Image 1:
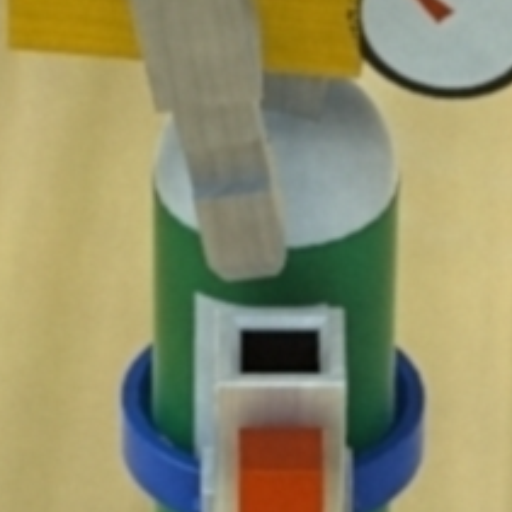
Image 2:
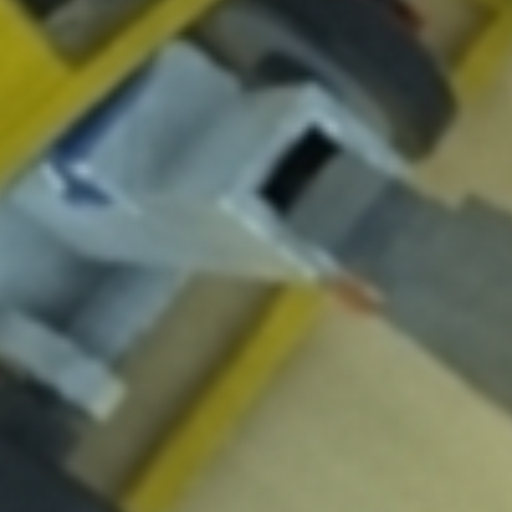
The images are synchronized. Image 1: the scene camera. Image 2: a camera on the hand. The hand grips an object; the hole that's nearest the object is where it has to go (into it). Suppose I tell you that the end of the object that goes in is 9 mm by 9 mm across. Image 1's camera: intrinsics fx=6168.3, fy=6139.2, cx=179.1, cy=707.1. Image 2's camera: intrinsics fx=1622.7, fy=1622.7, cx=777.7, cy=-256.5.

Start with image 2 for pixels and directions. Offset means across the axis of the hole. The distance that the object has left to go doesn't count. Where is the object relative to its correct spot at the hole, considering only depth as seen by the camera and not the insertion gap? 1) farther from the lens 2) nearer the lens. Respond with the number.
2

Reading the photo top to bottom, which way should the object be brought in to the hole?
Toward the top

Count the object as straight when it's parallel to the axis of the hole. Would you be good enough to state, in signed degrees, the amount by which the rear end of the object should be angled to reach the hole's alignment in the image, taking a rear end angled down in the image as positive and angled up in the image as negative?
-12.9°

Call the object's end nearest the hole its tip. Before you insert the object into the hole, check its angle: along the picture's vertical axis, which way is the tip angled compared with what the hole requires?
Up

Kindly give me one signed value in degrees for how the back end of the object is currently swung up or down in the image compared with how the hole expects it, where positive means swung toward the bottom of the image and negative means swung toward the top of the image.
+12.9°
